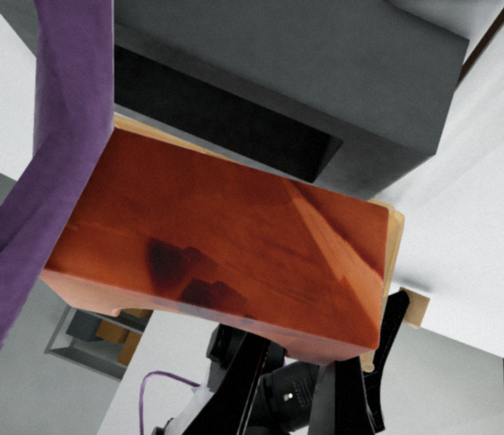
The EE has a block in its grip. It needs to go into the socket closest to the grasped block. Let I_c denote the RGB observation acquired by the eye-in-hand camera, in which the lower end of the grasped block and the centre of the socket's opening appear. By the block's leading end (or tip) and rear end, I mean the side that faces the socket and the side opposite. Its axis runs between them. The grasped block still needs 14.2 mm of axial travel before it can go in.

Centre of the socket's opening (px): (202, 114)
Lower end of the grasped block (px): (241, 200)
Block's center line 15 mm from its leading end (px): (224, 260)
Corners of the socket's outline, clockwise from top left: (41, 13), (345, 140), (312, 184), (95, 95)
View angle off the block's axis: 61.0°
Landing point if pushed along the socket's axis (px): (264, 146)
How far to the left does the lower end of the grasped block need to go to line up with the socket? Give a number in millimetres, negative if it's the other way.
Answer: +15.7
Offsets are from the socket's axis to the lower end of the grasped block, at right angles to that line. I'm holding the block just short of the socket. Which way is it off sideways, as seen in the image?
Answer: Right.
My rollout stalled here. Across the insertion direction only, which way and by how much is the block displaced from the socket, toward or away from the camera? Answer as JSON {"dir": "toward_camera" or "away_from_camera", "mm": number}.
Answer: {"dir": "away_from_camera", "mm": 1.4}
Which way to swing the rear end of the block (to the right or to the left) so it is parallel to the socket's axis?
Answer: Left
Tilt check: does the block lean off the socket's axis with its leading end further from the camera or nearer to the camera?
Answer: Further
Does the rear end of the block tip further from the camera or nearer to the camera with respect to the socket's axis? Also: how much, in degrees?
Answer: 16.4° nearer
